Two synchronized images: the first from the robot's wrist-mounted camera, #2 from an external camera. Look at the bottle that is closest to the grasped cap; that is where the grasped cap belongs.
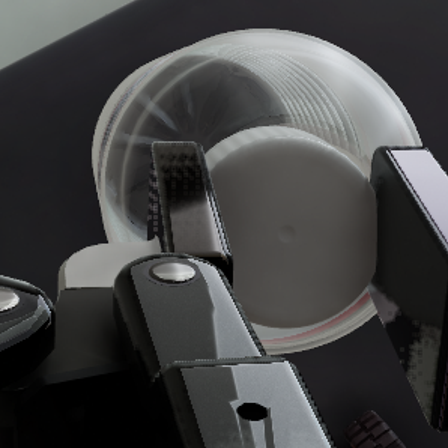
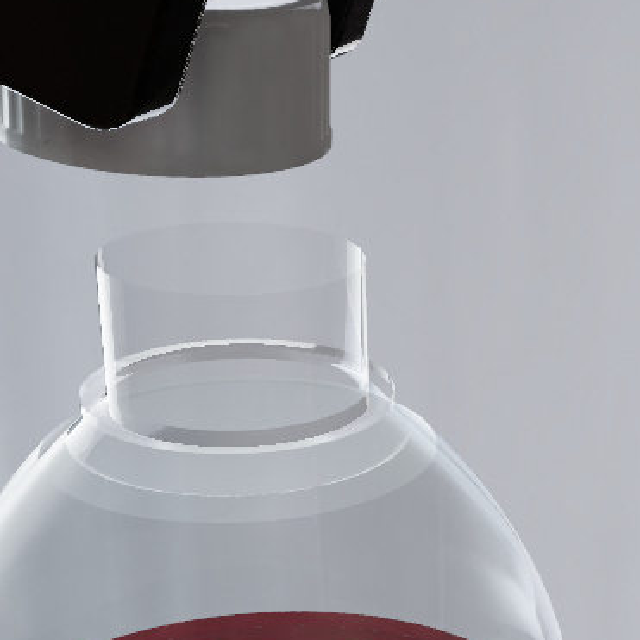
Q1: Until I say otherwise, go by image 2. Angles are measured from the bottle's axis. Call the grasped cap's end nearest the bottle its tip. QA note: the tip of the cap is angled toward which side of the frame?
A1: Left
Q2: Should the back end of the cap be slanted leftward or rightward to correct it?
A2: It should be slanted leftward.
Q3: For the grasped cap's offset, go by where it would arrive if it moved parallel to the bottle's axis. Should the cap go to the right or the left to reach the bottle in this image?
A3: The right
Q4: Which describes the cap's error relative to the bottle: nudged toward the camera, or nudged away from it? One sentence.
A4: It's nudged toward the camera.
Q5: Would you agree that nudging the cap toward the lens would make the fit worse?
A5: Yes
